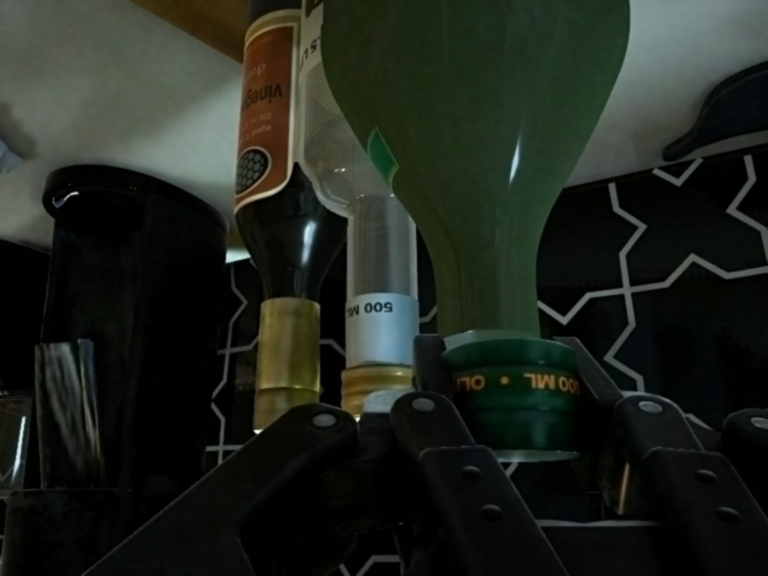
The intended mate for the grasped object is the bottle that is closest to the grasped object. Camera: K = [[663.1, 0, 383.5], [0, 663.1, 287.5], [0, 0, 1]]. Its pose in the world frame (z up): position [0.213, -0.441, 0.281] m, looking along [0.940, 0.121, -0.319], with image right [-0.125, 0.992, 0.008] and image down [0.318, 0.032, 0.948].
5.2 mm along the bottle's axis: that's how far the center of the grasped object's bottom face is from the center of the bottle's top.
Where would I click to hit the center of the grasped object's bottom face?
[506, 353]
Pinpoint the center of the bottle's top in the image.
[488, 343]
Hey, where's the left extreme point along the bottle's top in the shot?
[437, 345]
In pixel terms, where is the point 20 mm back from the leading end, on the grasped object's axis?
[511, 442]
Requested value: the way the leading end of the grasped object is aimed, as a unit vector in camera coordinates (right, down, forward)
[0.01, -0.95, 0.33]
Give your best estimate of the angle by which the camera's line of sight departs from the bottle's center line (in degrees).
76 degrees
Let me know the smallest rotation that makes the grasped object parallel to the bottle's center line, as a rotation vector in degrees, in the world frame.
[-1, 0, 0]
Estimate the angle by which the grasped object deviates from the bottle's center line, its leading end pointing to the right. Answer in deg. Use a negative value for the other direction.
1
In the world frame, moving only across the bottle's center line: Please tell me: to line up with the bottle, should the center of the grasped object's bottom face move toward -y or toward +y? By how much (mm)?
-y, 0.8 mm
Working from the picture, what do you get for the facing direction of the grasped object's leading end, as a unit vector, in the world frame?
[0.00, 0.02, -1.00]
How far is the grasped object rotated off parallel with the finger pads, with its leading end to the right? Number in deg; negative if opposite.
0
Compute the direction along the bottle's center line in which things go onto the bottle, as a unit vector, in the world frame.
[0.00, 0.00, -1.00]
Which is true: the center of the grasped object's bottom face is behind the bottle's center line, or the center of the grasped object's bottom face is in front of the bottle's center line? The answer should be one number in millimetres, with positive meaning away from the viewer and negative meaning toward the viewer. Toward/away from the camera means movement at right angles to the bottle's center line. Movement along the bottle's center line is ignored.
-10.3
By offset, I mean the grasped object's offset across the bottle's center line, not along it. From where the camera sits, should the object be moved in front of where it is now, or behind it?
behind
